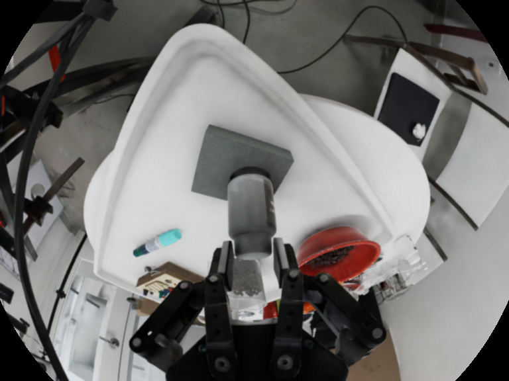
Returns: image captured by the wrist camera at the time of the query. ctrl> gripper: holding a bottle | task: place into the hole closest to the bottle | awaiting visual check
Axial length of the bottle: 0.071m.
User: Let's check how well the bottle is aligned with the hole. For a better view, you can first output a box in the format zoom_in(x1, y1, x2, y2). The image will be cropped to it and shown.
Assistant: zoom_in(160, 140, 320, 300)
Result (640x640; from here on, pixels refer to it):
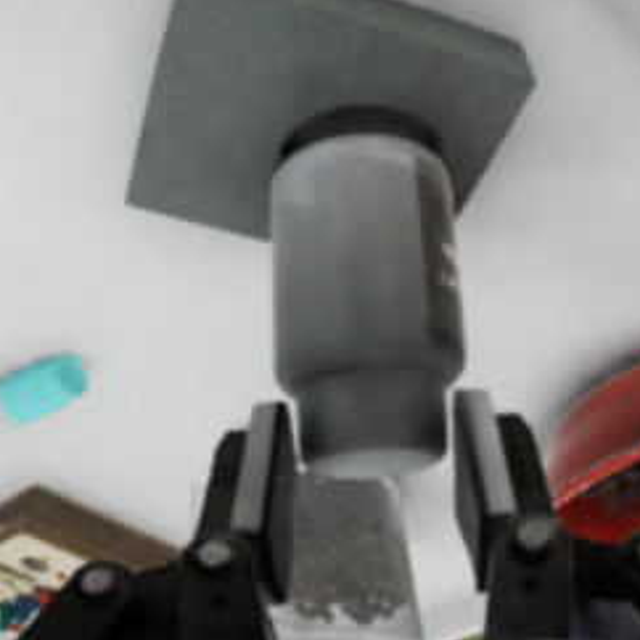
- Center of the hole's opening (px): (360, 172)
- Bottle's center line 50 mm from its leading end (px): (369, 369)
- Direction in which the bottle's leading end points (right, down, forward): [-0.06, -0.83, 0.56]
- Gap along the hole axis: 7.9 mm
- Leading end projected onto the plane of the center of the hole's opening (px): (358, 162)
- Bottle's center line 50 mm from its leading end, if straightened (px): (365, 336)
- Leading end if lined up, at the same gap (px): (361, 191)
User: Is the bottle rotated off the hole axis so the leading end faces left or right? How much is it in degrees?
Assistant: Left, 1°
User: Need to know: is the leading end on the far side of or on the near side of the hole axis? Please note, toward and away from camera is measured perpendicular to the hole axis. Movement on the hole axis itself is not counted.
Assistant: Near side
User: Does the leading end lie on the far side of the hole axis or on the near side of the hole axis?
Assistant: Near side
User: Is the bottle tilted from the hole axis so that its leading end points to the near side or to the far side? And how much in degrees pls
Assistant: Near side, 16°
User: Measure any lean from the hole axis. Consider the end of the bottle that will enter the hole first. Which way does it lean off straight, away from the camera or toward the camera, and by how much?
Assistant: Toward the camera, 16°
